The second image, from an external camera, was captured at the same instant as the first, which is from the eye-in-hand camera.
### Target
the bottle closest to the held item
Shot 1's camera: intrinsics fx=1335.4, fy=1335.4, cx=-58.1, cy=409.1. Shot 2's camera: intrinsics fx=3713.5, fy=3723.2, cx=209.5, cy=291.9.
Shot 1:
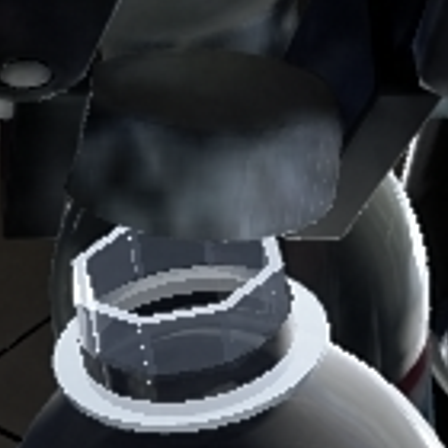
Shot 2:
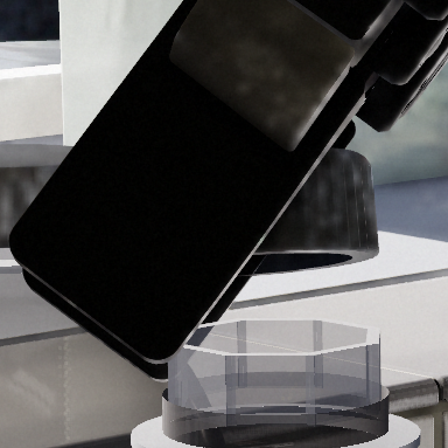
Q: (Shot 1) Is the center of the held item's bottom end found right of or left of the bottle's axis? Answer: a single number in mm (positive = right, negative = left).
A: 4

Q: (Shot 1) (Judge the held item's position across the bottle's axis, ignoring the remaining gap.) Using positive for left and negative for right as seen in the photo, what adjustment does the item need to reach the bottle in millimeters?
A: +4 mm

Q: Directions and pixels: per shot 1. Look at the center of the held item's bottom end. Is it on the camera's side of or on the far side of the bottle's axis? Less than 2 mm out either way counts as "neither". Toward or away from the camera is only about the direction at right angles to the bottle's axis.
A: far side

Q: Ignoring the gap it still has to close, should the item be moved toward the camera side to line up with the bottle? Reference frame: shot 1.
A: Yes

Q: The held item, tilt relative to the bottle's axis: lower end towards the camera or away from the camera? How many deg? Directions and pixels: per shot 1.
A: 5° towards

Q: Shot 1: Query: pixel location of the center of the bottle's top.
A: (173, 261)

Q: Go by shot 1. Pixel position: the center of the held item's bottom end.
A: (195, 185)

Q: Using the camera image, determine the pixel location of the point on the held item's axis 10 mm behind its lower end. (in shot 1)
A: (205, 98)

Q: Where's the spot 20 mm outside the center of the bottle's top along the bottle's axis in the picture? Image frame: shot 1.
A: (145, 99)

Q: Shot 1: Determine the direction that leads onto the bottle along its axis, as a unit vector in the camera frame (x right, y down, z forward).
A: [0.24, 0.78, 0.57]

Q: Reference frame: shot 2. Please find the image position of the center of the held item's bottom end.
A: (244, 265)

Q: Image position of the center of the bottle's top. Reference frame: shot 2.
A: (274, 335)

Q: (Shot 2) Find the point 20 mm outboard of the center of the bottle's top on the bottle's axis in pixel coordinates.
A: (273, 154)

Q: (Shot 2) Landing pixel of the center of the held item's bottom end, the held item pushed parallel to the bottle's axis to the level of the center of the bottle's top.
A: (245, 329)

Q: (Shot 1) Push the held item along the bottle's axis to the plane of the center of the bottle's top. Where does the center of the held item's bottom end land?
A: (204, 240)

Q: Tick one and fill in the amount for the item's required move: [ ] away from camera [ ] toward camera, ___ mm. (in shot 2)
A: Toward camera, 4 mm
